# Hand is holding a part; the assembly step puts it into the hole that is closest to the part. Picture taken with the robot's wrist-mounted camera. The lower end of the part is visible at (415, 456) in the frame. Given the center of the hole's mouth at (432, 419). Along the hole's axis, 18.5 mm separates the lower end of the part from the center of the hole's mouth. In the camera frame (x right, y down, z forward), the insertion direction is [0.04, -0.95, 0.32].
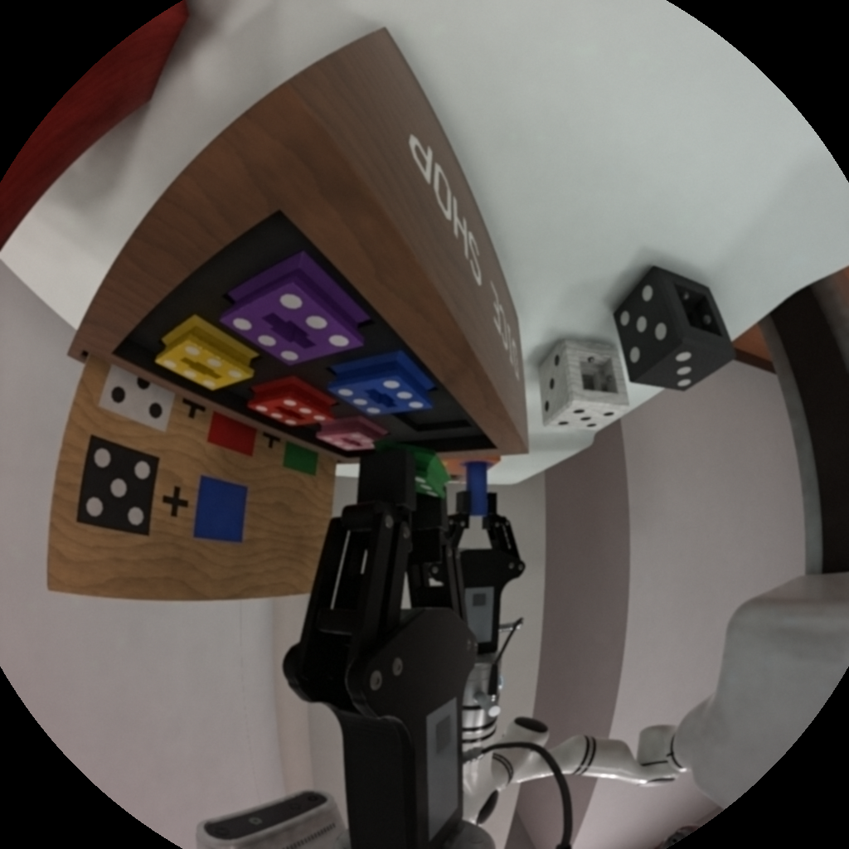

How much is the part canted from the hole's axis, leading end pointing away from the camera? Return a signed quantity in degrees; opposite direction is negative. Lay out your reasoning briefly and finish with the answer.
If it were straight, the part would be seen about 77° from end-on
It's seen about 73° from end-on
Its tail end leans 77 - 73 = 4° closer to the camera, so its leading end points farther from the camera
Answer: +4

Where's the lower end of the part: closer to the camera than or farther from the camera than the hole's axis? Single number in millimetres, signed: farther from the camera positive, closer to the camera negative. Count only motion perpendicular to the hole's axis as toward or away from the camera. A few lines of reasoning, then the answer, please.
Leading end at (415, 456), hole at (432, 419)
Gap along the axis ≈ 18.5 mm
Pushed straight in, it lands at (418, 412)
Its miss has a component of 7.0 px closer to the camera
Scale that way ≈ 0.81 px/mm
Offset = 7.0 / 0.81 = 8.6 mm
Answer: -8.6
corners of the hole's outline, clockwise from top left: (388, 412), (452, 404), (473, 426), (417, 432)
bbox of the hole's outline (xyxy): [388, 404, 473, 432]
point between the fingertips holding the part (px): (407, 474)
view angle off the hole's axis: 71°
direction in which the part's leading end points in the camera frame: [0.32, -0.87, 0.38]
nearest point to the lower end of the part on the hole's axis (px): (431, 461)
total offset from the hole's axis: 10.7 mm
